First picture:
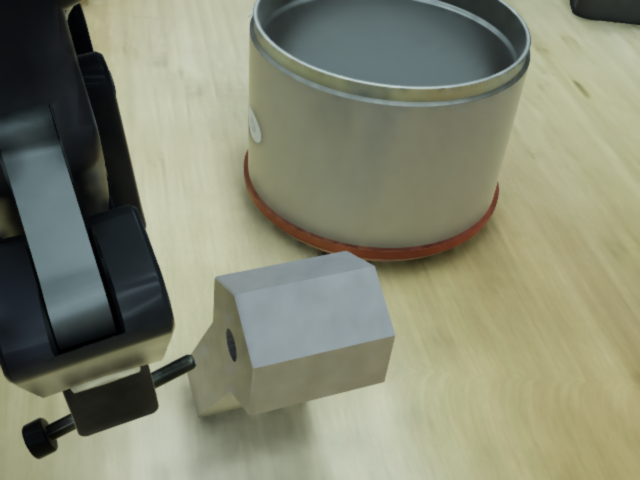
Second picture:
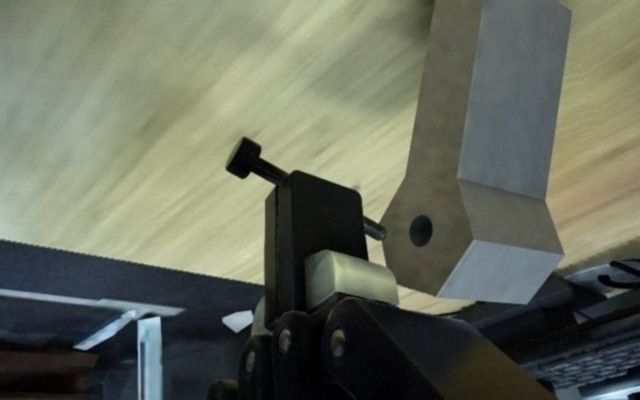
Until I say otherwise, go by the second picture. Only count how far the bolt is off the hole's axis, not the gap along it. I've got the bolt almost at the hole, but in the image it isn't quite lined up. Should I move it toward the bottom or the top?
top
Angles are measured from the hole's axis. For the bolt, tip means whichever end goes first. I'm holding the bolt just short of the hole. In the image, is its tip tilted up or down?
Down
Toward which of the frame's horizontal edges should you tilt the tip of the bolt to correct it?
Toward the top edge
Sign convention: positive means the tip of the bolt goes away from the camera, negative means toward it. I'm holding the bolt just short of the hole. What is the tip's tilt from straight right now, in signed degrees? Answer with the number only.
-12
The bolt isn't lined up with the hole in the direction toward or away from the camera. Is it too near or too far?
Too far
